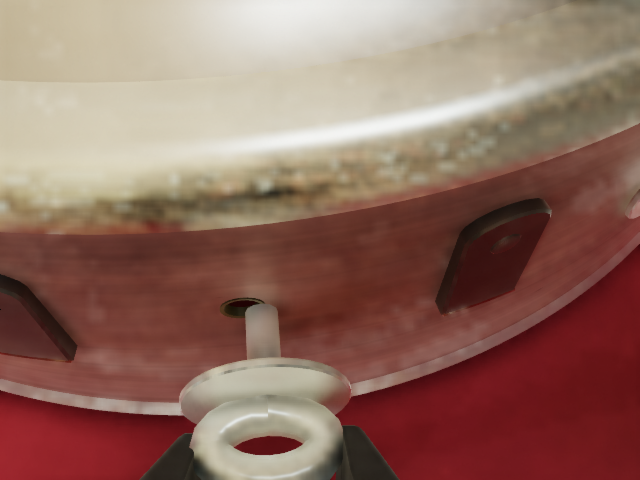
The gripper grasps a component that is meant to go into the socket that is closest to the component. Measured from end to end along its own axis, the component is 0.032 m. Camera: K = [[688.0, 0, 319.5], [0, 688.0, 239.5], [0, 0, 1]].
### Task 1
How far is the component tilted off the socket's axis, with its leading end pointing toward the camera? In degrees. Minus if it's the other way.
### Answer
-6
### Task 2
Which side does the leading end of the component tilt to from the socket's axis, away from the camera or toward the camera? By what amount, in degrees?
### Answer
Away, 6 degrees
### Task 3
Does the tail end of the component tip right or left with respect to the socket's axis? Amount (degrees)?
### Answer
Left, 1 degree
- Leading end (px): [261, 311]
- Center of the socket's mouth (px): [242, 309]
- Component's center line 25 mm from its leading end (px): [269, 455]
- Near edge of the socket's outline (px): [242, 301]
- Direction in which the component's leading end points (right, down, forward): [-0.10, -0.81, 0.58]
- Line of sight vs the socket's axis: 66 degrees
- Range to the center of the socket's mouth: 11.9 cm
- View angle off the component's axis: 60 degrees
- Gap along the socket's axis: 1 mm
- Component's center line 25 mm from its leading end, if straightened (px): [272, 460]
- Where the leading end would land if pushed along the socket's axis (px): [261, 308]
